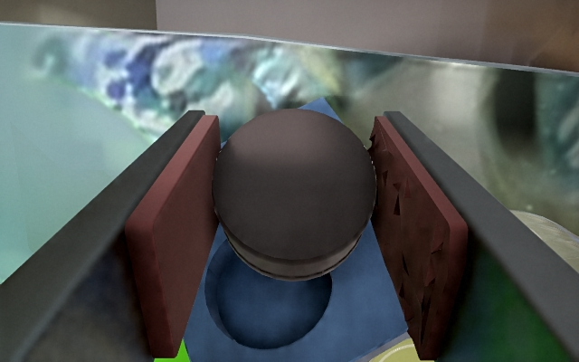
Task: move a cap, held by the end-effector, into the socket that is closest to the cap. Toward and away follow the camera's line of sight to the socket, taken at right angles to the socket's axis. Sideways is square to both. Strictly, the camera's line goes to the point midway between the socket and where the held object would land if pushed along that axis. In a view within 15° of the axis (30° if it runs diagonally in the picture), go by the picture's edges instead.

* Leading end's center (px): (293,209)
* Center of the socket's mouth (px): (267,279)
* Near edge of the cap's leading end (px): (320,276)
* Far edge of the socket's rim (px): (248,224)
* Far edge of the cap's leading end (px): (269,150)
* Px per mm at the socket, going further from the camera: 3.7
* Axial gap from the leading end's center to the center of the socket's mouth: 18.2 mm
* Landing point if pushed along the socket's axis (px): (300,237)
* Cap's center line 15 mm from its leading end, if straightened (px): (285,177)

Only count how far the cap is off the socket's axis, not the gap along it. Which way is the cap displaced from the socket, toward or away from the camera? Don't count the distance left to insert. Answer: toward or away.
away

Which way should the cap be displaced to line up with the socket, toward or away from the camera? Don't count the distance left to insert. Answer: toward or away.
toward

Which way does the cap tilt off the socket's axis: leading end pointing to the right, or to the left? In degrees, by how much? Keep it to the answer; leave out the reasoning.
3 degrees left

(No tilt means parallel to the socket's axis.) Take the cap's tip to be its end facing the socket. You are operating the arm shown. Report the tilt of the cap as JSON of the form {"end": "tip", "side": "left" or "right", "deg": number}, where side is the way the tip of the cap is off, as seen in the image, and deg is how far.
{"end": "tip", "side": "left", "deg": 3}

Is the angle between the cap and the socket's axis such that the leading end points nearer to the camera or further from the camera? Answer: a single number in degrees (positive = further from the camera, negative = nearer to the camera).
10

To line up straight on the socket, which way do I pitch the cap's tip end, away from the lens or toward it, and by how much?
Toward the lens, 10°

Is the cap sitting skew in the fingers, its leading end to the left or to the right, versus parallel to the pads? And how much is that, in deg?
0 degrees
